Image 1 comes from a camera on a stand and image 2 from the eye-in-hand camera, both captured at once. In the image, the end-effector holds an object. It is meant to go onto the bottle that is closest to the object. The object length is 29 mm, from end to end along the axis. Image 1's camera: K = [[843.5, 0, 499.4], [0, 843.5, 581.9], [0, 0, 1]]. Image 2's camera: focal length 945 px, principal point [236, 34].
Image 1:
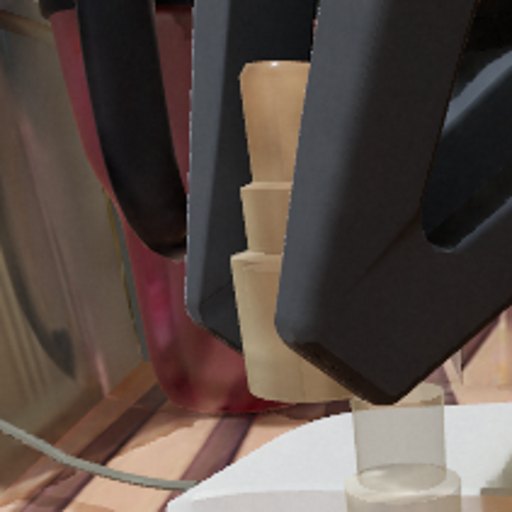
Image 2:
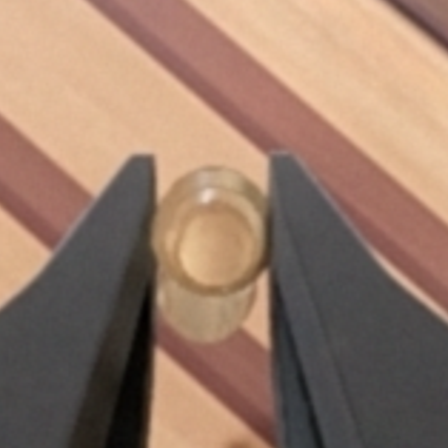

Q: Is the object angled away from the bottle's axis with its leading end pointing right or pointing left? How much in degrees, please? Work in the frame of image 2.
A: 1 degree left
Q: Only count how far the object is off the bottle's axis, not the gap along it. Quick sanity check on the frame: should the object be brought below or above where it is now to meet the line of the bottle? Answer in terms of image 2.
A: Below
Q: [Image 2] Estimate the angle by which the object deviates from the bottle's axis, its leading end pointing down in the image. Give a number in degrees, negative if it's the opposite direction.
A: -1
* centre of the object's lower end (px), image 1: [317, 386]
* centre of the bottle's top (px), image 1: [396, 391]
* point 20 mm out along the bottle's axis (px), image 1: [384, 198]
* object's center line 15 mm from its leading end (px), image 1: [301, 232]
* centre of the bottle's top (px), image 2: [205, 300]
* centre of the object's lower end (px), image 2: [213, 222]
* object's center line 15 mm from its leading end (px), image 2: [214, 234]
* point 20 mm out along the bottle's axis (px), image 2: [201, 330]
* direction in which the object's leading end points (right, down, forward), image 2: [-0.03, 0.11, 0.99]
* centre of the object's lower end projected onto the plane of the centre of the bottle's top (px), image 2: [214, 220]
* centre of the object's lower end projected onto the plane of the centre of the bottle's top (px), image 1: [320, 407]
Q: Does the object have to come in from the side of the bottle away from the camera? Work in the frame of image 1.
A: No
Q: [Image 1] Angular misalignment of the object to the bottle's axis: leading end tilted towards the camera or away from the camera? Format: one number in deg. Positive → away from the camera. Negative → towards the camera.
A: -1
